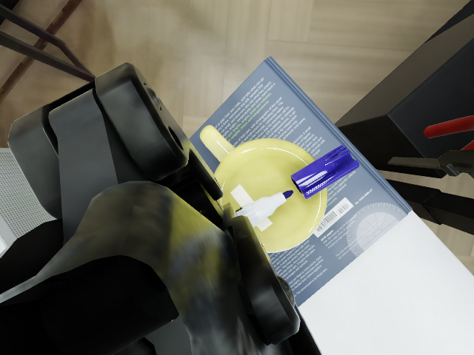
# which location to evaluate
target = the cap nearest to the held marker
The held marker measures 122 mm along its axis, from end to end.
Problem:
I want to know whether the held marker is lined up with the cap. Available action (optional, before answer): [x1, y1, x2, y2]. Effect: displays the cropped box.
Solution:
[240, 130, 340, 230]
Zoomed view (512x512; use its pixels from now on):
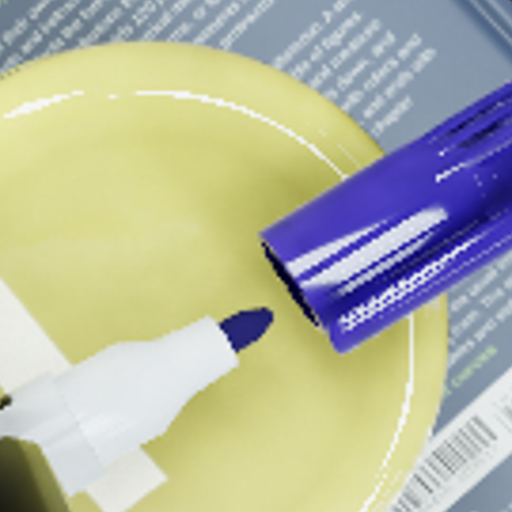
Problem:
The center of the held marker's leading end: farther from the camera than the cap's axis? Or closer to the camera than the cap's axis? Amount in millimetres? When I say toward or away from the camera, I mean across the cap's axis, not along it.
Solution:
Unclear from this view: probably between 11.0 mm closer and 10.0 mm farther. A closer look or another angle would help.
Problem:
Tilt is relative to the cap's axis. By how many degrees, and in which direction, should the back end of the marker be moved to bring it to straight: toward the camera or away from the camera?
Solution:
8.9°, away from the camera
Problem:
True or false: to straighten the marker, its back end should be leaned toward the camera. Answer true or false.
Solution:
false
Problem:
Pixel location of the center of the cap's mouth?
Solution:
(289, 283)
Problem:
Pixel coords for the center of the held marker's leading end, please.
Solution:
(273, 311)
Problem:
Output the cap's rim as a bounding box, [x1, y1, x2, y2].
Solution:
[260, 241, 318, 326]
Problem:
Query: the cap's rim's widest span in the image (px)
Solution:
103 px
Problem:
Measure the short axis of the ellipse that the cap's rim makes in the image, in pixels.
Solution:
10 px
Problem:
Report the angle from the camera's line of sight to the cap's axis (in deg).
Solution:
84.6°
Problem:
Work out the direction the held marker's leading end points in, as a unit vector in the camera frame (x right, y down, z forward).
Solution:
[0.87, -0.49, 0.02]
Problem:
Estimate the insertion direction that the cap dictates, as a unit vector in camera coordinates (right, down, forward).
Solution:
[0.84, -0.54, -0.13]
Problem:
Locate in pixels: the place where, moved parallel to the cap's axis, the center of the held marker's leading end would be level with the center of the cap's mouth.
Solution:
(301, 295)
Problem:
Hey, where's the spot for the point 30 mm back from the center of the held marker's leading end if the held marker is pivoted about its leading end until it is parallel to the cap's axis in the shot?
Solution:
(72, 433)
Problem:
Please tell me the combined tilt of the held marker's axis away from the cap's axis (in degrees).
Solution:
9.1°
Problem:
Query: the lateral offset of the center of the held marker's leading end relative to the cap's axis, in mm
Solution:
5.1 mm
